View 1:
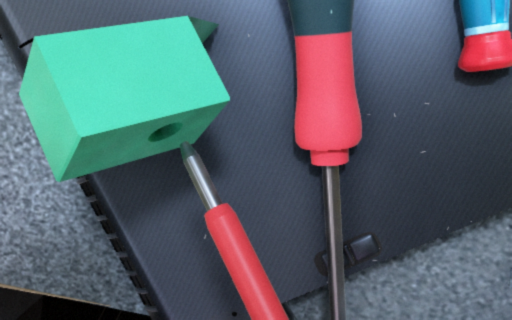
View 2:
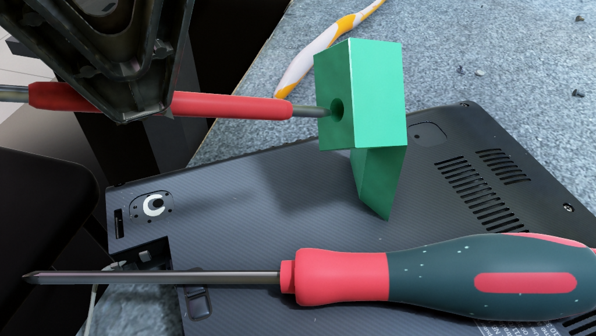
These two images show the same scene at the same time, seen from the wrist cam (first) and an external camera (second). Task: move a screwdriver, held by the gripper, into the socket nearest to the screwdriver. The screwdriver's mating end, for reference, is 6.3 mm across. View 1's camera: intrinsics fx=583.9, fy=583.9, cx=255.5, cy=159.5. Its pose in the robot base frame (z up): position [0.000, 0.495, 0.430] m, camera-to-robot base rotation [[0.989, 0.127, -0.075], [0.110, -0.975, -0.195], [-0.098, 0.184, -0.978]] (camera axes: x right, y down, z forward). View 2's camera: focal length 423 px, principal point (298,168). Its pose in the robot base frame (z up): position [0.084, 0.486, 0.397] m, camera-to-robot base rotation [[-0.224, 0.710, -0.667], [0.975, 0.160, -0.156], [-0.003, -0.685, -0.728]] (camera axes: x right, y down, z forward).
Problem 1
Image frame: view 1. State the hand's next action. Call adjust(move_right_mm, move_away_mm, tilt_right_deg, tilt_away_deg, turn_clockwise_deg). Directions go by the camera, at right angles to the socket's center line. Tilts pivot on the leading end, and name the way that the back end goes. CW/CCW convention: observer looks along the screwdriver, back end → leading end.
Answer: adjust(-2.5, 1.7, 0, 5, 0)
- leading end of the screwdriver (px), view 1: (183,143)
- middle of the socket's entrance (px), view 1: (165,132)
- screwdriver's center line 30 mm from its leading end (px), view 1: (244,267)
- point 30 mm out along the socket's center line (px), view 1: (224,254)
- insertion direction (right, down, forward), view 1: [-0.45, -0.87, 0.21]
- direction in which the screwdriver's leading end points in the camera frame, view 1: [-0.45, -0.85, 0.28]
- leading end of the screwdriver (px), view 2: (330,112)
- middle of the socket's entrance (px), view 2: (336,110)
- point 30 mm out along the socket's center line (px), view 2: (256,109)
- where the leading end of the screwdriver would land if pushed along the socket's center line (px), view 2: (341,112)
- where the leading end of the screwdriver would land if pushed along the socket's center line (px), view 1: (174,125)
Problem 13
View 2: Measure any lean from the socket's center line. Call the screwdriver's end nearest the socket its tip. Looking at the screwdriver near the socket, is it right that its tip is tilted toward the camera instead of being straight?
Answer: No
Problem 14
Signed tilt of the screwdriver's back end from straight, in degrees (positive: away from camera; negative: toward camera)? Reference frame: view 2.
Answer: -4°
